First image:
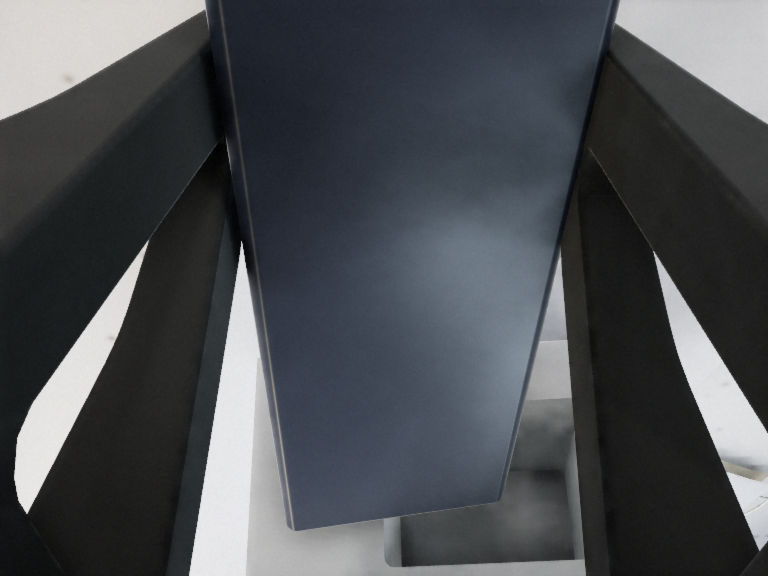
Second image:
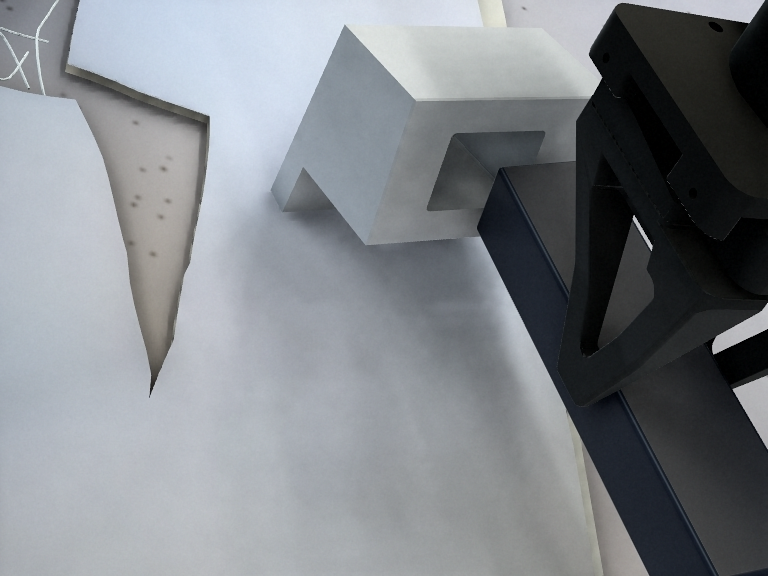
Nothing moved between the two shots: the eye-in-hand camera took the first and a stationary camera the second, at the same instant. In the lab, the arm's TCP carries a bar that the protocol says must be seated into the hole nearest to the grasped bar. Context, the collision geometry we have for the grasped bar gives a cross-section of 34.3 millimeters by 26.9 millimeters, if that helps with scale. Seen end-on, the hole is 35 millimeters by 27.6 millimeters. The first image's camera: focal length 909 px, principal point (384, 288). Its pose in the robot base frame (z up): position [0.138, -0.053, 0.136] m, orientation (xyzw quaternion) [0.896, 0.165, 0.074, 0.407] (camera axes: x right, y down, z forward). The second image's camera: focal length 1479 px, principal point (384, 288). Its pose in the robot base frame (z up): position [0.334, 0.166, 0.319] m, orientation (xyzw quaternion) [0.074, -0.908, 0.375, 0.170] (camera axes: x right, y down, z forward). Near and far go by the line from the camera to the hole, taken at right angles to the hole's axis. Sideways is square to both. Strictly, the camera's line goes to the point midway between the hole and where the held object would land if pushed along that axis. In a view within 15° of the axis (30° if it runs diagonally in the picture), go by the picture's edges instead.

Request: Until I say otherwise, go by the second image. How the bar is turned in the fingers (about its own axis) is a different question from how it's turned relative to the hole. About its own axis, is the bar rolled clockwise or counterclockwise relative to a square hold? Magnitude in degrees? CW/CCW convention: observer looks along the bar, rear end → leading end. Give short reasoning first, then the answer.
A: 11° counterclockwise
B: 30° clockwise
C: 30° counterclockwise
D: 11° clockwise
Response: Across its leading end, its midline runs from (485, 197) to (584, 187)
Square in the fingers, that would run from (489, 189) to (580, 195)
So it's rolled about 11° counterclockwise
So: A

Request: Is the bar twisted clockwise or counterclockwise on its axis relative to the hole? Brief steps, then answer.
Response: Across its leading end, its midline runs from (485, 197) to (584, 187)
Matched to the hole, that would run from (488, 191) to (581, 193)
So it's rolled about 9° counterclockwise
So: counterclockwise

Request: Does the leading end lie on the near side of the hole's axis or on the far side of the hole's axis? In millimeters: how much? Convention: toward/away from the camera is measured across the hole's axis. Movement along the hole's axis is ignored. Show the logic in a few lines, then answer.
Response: The second image: leading end at (535, 192), hole at (486, 170)
The first image: leading end at (383, 446), hole at (486, 479)
Let g be the gap along the axis, d the offset away from the second image's camera, and s the offset to the right in the second image
s ≈ 6.3 mm
In the second image it looks 15.2 mm out along the axis: 0.76 g + 0.66 d - 0.01 s = 15.2
In the first image it looks -17.0 mm across the axis (right is positive): -0.85 d - 0.53 s = -17.0
Solving: g = 6.1 mm, d = 16.1 mm
So: 16.1 mm to the far side

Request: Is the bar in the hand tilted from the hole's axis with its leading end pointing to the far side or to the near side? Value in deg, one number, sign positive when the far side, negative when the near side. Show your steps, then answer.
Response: If it were straight, the bar would be seen about 51° from end-on
It's seen about 53° from end-on
Its rear end leans 53 - 51 = 2° to the far side, so its leading end points to the near side
So: -2

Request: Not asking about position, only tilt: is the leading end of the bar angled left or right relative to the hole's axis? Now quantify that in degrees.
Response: 12° right

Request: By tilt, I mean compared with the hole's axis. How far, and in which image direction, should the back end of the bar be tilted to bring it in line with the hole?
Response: 12° to the right

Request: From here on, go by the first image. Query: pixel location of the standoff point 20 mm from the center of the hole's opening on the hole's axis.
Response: (487, 438)

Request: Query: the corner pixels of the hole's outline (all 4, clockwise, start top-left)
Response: (381, 408), (581, 397), (603, 558), (384, 567)

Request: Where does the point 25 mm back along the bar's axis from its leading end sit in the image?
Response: (385, 357)

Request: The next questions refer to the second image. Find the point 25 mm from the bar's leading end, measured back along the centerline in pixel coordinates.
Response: (568, 252)

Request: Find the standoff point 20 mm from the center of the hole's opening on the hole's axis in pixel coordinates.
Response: (521, 208)

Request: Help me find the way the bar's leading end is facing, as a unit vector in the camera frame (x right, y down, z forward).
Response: [-0.32, -0.74, 0.59]

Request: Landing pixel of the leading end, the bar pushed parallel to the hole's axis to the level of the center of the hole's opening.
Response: (525, 181)

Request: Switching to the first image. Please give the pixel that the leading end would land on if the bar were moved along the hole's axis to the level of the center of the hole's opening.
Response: (387, 458)

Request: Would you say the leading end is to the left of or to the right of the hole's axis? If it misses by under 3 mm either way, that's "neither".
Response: left
